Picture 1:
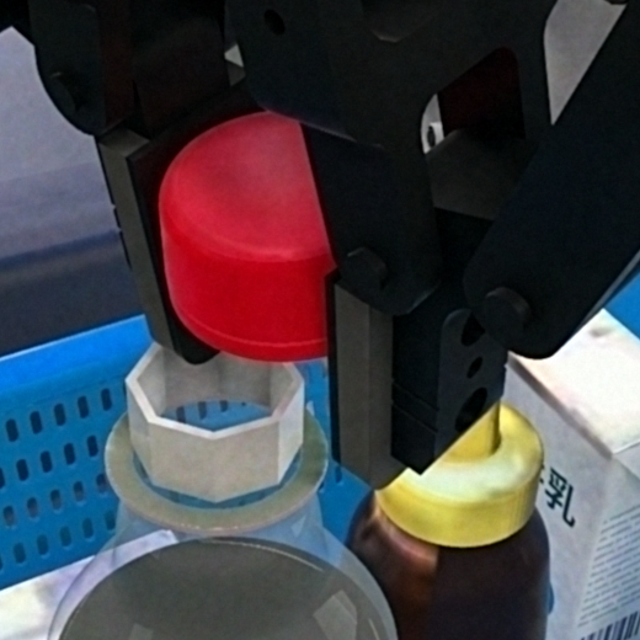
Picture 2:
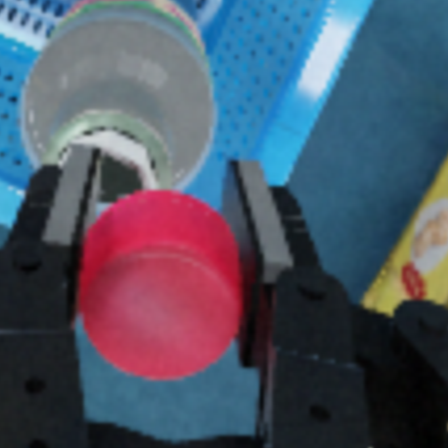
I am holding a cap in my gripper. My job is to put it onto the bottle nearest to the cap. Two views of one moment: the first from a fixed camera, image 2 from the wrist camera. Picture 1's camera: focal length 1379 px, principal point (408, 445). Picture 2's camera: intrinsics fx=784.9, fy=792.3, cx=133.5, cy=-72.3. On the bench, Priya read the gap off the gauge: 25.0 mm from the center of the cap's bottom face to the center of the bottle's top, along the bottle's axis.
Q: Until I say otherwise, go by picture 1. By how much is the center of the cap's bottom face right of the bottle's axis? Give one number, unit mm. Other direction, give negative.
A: 10
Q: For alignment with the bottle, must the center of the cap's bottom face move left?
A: Yes
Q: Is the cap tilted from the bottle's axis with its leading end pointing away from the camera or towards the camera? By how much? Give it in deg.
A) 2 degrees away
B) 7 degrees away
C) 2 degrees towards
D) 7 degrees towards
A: B
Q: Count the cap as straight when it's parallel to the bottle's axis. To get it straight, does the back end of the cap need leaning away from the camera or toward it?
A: Away from the camera
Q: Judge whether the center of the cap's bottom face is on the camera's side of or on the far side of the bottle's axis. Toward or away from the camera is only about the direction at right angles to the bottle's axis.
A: Camera's side
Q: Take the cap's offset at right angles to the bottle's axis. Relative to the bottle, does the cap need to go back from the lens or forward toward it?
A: Back from the lens, 9 mm.
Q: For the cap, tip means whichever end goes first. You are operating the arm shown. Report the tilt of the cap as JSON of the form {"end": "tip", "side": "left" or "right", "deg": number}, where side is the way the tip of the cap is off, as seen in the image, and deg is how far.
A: {"end": "tip", "side": "right", "deg": 5}
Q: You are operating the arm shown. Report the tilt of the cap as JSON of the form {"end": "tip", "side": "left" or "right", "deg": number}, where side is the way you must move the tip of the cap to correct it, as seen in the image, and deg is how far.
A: {"end": "tip", "side": "left", "deg": 5}
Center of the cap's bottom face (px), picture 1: (290, 276)
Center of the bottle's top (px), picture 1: (215, 380)
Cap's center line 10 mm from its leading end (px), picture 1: (283, 216)
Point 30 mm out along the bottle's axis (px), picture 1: (209, 201)
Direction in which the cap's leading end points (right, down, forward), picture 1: [0.01, 0.64, 0.77]
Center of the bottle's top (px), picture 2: (101, 200)
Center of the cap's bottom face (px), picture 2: (160, 258)
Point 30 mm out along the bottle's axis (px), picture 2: (89, 267)
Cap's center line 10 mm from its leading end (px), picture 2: (160, 293)
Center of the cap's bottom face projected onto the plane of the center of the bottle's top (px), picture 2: (160, 204)
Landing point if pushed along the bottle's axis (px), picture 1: (288, 422)
